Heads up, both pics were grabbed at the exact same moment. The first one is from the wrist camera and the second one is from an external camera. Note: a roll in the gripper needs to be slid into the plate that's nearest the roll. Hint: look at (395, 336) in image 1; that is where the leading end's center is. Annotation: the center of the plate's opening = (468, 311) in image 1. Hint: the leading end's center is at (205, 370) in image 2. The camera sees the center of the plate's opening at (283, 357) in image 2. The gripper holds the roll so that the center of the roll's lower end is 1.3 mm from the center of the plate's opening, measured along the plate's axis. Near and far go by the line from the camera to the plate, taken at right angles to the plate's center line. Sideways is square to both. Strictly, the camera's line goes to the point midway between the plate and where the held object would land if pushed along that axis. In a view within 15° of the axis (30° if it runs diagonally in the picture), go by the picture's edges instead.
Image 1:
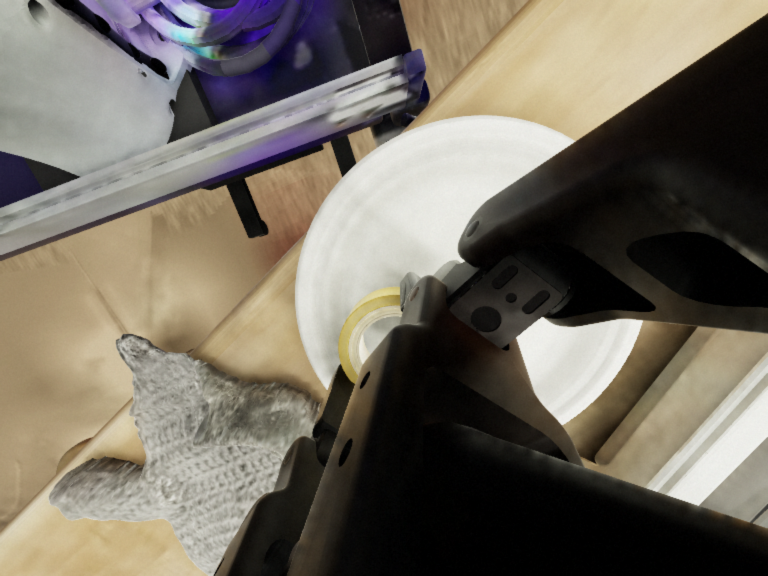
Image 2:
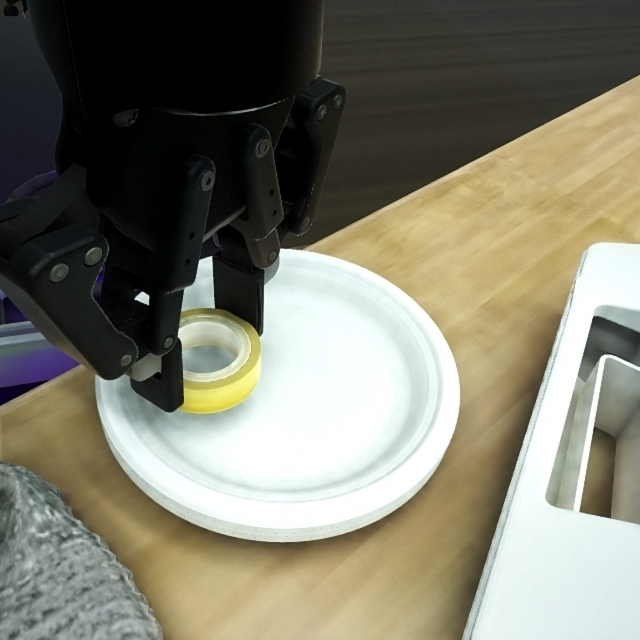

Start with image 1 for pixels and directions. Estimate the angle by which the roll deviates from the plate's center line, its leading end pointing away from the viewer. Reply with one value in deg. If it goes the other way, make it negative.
1
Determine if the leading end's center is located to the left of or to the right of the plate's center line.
Left
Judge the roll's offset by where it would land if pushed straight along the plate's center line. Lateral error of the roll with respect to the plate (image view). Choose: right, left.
Left
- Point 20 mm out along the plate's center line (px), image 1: (484, 329)
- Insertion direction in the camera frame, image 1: [0.03, -0.22, 0.97]
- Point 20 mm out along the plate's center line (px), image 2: (286, 324)
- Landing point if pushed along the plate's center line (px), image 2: (205, 372)
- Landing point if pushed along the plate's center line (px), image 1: (395, 335)
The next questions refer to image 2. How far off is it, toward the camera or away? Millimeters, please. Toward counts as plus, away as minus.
+9.6 mm
